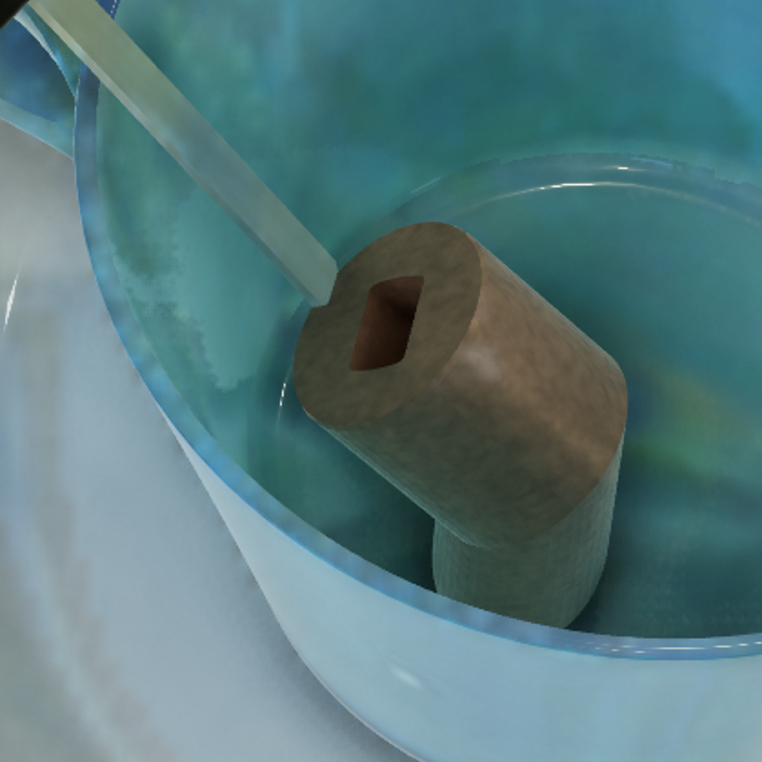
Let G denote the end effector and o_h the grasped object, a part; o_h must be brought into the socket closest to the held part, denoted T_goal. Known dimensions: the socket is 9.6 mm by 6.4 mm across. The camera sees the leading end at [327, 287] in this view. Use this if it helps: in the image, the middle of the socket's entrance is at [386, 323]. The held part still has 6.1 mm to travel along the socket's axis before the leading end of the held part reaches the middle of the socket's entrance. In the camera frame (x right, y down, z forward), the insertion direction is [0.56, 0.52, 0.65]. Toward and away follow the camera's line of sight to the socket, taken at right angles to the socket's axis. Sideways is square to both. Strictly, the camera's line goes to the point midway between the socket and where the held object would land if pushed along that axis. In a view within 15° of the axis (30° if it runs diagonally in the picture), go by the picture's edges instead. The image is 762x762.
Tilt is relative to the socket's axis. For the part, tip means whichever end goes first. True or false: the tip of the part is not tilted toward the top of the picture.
True
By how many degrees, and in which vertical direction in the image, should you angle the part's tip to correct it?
5° up
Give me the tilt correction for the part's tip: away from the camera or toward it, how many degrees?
Toward the camera, 8°
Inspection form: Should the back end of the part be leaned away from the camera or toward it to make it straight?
The back end should be leaned 8° away from the camera.
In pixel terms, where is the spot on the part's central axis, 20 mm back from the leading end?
[209, 162]
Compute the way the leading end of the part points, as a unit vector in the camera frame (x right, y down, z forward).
[0.44, 0.52, 0.73]
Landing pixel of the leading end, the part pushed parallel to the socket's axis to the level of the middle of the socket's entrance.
[371, 323]
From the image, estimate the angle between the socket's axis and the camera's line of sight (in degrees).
53
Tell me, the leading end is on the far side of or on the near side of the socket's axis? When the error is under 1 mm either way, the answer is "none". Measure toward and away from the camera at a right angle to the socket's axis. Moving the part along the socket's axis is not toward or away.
far side
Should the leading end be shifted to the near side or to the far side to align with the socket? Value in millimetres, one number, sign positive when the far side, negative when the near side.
-2
